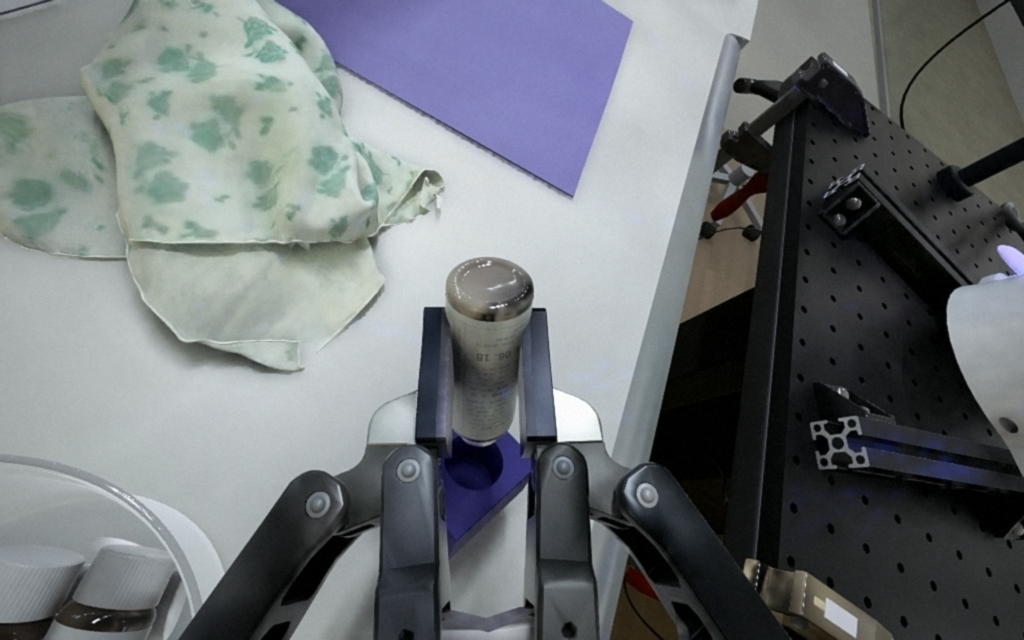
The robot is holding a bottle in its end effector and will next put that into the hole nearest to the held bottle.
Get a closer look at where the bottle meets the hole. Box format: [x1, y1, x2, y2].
[330, 220, 650, 540]
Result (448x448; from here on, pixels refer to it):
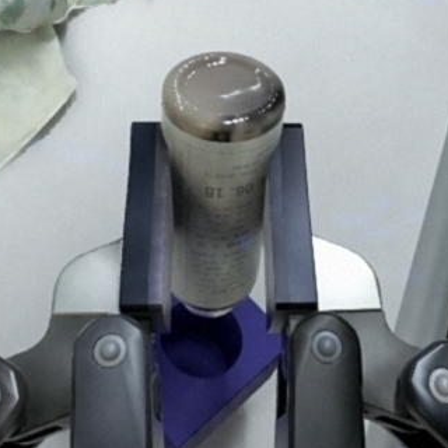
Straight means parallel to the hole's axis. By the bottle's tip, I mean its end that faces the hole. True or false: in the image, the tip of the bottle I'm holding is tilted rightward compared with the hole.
True
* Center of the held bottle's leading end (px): (210, 290)
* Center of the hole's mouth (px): (201, 336)
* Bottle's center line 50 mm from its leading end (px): (219, 158)
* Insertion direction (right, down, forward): [-0.27, 0.69, 0.67]
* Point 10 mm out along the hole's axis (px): (209, 319)
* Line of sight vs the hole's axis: 29 degrees
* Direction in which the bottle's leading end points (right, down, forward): [-0.09, 0.72, 0.69]
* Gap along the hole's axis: 23 mm
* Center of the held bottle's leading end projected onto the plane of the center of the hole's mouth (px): (192, 331)
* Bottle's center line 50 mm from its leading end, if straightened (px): (261, 166)
